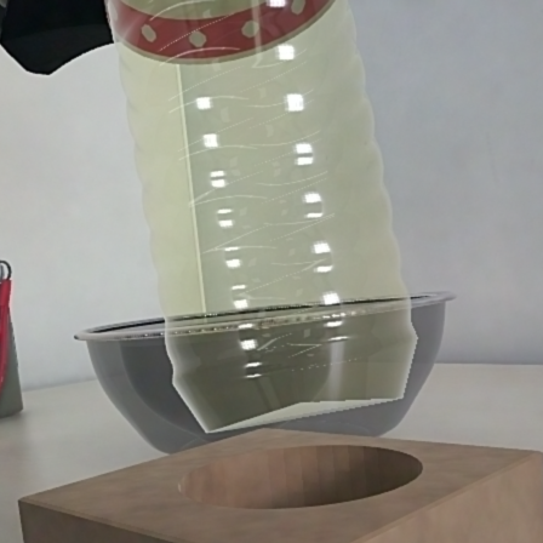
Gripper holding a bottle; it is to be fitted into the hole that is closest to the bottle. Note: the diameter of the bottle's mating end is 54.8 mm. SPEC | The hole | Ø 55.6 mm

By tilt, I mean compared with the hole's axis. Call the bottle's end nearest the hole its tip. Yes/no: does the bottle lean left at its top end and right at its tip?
yes
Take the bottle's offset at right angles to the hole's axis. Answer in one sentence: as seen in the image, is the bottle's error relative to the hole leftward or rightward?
Its error is rightward.
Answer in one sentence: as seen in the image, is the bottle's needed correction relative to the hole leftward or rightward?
Its needed correction is leftward.
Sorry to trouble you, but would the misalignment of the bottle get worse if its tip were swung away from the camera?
No
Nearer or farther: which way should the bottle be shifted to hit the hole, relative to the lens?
Farther
